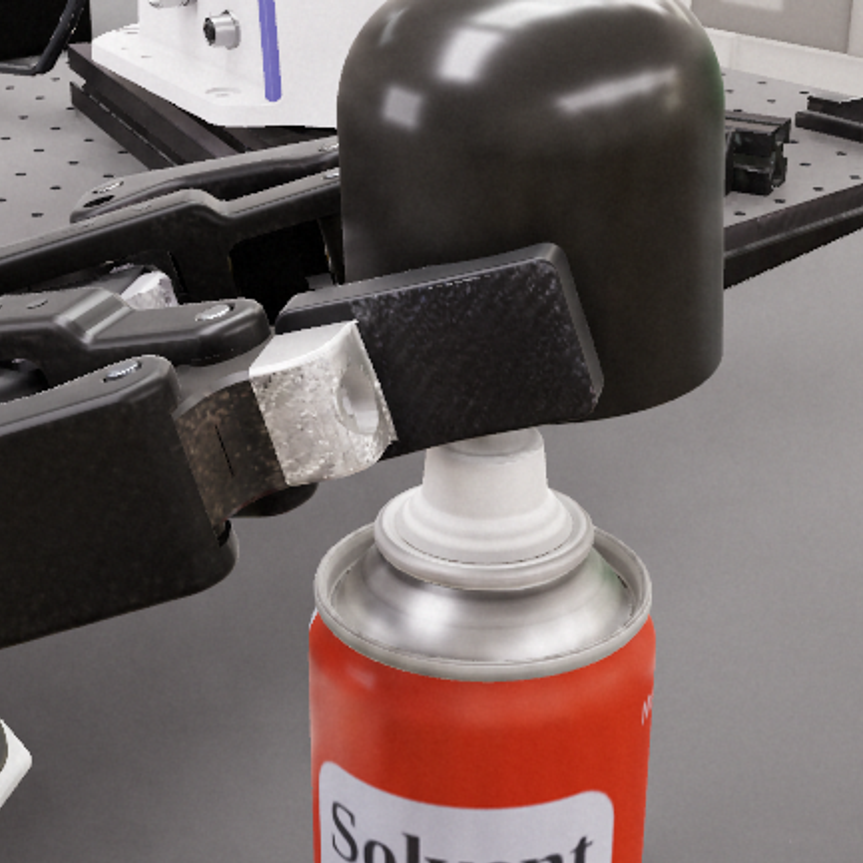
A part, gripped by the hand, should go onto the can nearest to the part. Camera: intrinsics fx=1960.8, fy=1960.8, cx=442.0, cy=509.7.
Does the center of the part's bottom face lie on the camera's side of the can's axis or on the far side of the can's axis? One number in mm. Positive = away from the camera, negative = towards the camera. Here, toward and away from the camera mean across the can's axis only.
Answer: 2
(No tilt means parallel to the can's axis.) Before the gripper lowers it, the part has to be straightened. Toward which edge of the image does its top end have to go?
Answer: Right
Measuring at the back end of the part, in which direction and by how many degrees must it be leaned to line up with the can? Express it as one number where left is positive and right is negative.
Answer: -2.9°
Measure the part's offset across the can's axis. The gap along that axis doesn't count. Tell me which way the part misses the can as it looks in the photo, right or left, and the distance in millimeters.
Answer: Right, 7 millimeters
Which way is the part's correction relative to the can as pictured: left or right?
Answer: Left
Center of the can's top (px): (486, 434)
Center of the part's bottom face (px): (535, 352)
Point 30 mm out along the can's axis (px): (489, 234)
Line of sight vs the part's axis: 68.6°
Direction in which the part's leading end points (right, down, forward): [0.04, 0.90, 0.44]
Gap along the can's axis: 12 mm
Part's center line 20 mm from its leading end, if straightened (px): (539, 216)
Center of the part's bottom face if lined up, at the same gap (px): (487, 357)
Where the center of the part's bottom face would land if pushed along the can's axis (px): (533, 429)
